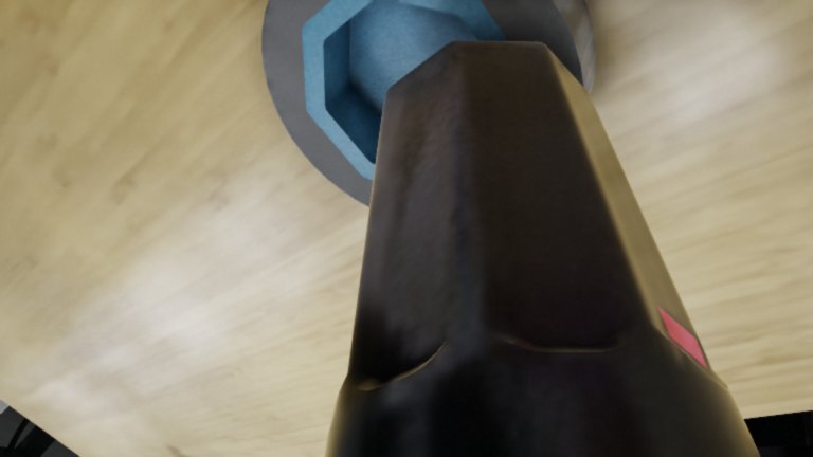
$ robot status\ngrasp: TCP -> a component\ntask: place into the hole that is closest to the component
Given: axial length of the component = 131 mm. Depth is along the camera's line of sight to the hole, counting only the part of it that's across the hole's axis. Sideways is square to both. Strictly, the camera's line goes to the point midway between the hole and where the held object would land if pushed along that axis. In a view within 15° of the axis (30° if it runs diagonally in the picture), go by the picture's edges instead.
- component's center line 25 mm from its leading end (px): (492, 196)
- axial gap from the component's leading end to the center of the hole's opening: 10.6 mm

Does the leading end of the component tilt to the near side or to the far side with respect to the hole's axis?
near side
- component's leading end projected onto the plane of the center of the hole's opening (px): (492, 101)

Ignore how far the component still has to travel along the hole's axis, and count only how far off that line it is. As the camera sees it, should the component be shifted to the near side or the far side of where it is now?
the far side

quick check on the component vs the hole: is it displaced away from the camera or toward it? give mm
toward the camera, 13.4 mm
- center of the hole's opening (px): (410, 98)
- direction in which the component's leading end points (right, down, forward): [-0.02, -0.80, 0.60]
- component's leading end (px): (481, 121)

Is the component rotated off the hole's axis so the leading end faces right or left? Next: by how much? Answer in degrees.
24° left
